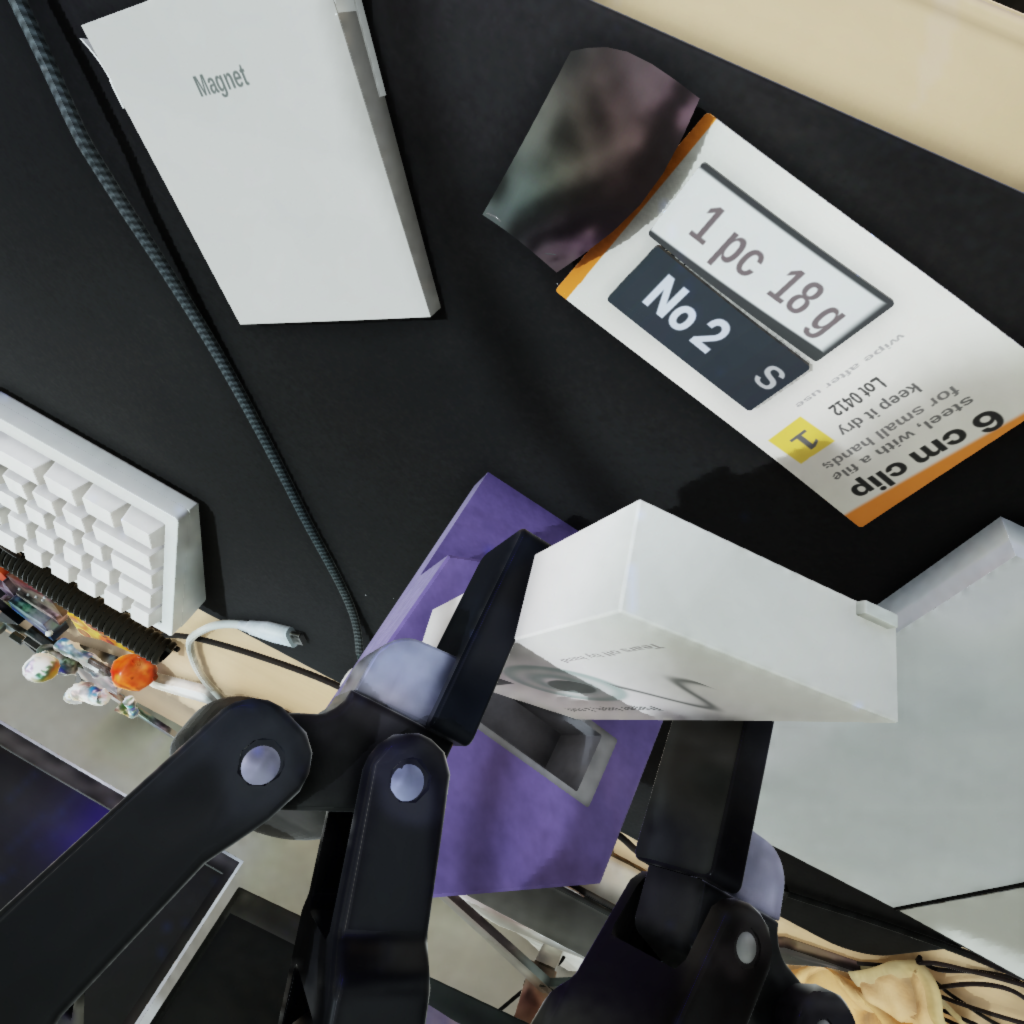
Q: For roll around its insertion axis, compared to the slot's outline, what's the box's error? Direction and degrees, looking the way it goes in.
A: Counterclockwise 17°
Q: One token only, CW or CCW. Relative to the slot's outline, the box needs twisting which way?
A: CW
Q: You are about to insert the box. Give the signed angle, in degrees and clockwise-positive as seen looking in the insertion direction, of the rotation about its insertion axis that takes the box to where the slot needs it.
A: +17°
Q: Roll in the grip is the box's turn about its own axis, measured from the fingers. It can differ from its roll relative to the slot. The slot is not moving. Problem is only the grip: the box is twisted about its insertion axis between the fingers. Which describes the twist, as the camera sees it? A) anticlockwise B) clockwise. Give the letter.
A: A
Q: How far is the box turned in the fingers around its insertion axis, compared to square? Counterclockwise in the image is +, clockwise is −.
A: 11°
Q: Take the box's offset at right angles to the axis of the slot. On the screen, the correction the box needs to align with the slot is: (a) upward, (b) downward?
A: (b) downward
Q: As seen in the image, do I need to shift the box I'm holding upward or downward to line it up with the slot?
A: downward
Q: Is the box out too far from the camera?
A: No
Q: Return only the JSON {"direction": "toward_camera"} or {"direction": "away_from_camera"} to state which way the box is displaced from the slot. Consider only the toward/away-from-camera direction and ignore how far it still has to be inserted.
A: {"direction": "toward_camera"}
